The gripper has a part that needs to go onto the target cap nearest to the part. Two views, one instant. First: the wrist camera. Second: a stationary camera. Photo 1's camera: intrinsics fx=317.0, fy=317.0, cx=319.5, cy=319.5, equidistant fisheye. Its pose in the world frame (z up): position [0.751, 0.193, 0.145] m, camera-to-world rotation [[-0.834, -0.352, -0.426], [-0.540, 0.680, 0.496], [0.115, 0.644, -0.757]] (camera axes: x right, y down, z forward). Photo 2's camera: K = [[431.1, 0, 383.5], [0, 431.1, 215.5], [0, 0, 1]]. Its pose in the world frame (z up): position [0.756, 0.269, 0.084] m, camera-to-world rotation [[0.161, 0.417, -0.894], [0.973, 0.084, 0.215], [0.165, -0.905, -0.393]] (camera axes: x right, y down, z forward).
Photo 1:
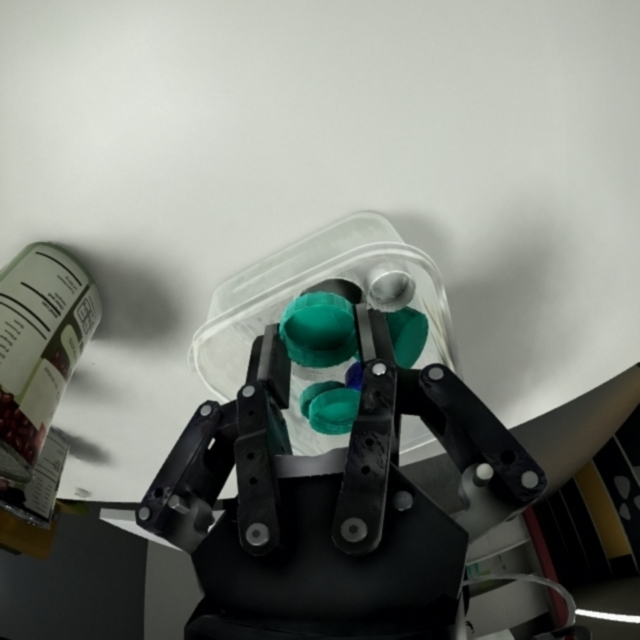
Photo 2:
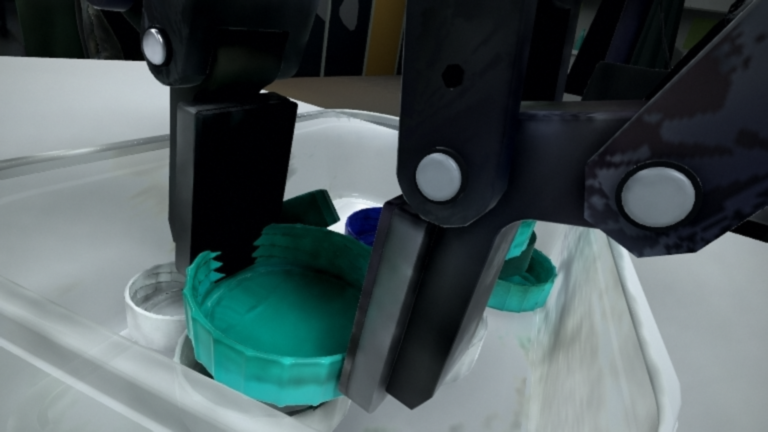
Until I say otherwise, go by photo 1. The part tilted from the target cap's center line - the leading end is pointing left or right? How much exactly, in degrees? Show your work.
Leading end at (320, 323)
10 mm back along its center line: (320, 336)
If it were straight, that would be at (322, 336)
The difference has a component of 2.2 px left
At about 2.09 px/mm, that's 2.2 / 2.09 = 1.1 mm
Its rear end leans asin(1.1 / 10) = 6° that way, so its leading end points right
=> 6° right
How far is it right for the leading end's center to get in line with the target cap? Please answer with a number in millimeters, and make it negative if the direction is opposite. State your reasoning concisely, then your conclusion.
Leading end at (320, 323), target cap at (331, 309)
Gap along the axis ≈ 10.5 mm
Pushed straight on, it lands at (318, 310)
Its miss has a component of 13.7 px left
Scale that way ≈ 1.9 px/mm
Offset = 13.7 / 1.9 = 7.2 mm
=> +7.2
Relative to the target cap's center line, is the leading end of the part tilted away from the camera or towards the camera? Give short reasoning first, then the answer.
Leading end at (320, 323)
10 mm back along its center line: (320, 336)
If it were straight, that would be at (322, 336)
The difference has a component of 0.5 px towards the camera
At about 1.51 px/mm, that's 0.5 / 1.51 = 0.3 mm
Its rear end leans asin(0.3 / 10) = 2° that way, so its leading end points away from the camera
=> Away
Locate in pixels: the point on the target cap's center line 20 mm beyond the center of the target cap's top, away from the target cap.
(337, 334)
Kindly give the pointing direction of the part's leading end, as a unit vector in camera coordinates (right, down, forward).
[-0.01, -0.63, 0.77]
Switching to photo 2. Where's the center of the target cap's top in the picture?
(273, 344)
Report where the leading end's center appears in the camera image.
(294, 324)
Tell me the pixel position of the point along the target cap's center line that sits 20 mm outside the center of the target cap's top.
(279, 268)
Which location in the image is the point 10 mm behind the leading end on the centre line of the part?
(301, 287)
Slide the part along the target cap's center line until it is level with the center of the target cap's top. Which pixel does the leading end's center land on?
(290, 364)
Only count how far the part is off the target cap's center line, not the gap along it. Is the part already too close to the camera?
Yes
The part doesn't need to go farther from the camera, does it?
Yes, it does.
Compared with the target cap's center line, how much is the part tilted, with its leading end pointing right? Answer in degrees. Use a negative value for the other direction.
-3
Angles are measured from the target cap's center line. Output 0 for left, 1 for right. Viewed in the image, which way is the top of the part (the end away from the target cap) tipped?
1
